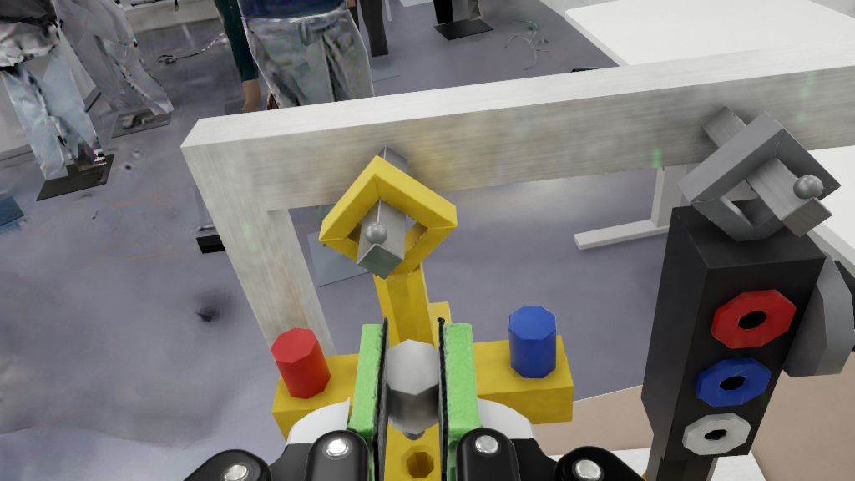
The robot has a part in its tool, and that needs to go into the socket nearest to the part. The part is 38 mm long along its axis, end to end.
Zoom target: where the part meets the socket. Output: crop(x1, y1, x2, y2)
crop(330, 311, 500, 481)
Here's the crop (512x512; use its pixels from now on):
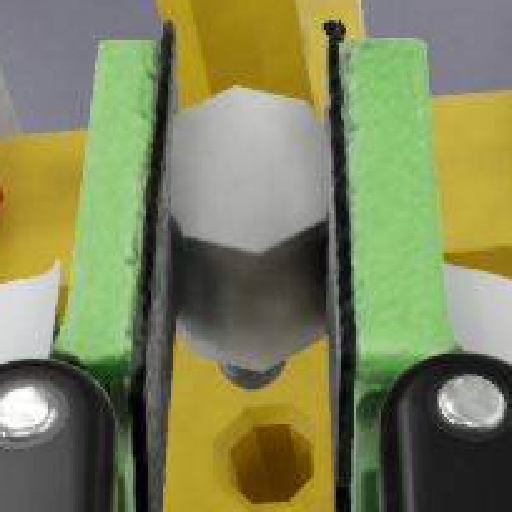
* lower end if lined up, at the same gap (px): [248, 372]
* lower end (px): [252, 374]

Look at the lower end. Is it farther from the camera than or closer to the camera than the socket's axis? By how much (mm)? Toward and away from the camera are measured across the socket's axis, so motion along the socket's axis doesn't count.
0.4 mm closer

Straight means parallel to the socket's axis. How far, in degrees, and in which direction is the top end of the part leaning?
5.7° to the right

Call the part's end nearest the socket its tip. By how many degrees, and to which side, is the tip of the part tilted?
5.7° to the left
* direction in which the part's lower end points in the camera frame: [0.00, 0.71, 0.70]
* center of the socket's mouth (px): [269, 455]
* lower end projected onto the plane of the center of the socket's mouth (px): [273, 457]
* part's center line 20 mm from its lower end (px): [249, 273]

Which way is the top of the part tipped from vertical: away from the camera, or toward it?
toward

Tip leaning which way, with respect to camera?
Away from the camera.
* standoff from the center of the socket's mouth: 15.5 mm
